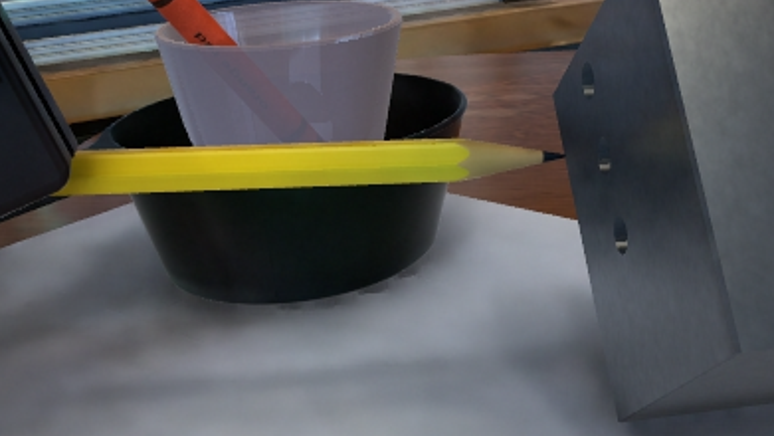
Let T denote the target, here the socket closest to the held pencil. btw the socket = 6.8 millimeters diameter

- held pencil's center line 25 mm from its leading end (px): (425, 160)
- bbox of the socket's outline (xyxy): [597, 136, 610, 175]
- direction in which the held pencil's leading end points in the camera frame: [0.99, -0.04, 0.11]
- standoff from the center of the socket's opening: 6 mm
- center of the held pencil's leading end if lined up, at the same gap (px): (569, 159)
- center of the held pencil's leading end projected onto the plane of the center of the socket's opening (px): (600, 152)
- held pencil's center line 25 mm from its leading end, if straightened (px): (426, 170)

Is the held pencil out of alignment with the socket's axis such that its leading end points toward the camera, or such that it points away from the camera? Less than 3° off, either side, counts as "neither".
neither

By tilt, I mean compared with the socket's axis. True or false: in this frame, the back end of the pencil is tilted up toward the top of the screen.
True

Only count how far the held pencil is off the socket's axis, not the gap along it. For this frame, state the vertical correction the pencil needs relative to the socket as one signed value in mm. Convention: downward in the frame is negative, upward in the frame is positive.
-1 mm

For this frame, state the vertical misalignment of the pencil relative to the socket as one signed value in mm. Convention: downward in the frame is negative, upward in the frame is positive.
+1 mm

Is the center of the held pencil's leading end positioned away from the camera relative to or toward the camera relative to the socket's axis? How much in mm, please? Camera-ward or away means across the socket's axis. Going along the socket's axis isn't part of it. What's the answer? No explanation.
away, 2 mm
